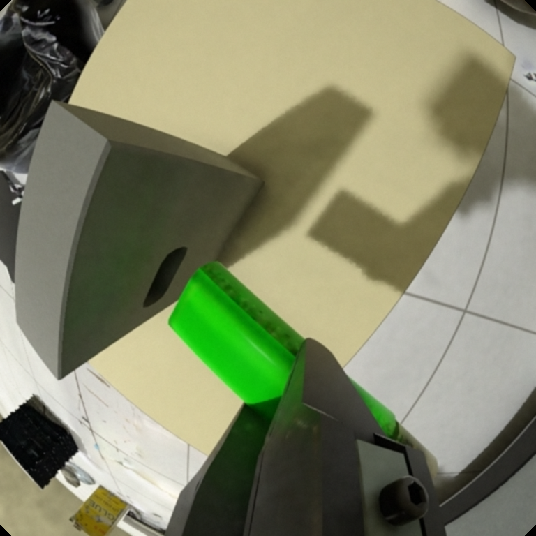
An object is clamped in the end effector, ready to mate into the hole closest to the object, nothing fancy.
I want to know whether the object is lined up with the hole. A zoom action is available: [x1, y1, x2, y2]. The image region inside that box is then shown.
[40, 140, 370, 470]
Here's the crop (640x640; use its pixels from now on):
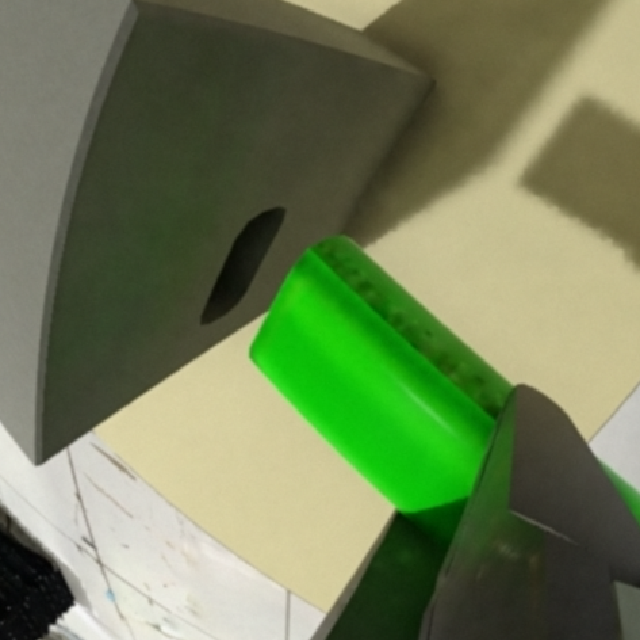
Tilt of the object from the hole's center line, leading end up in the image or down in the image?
Up
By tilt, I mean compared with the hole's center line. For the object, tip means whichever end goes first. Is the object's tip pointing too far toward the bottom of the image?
No
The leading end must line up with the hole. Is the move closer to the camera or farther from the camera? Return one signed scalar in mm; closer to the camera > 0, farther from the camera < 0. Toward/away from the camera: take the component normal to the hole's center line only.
-13.4
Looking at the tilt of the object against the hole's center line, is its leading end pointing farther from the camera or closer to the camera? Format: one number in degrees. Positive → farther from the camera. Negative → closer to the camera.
8.4
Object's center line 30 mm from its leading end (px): [456, 450]
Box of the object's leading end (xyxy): [248, 235, 350, 357]
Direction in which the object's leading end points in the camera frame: [-0.74, -0.64, 0.22]
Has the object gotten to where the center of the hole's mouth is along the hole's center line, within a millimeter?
No
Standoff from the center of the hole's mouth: 14.2 mm
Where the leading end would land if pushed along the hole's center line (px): [226, 239]
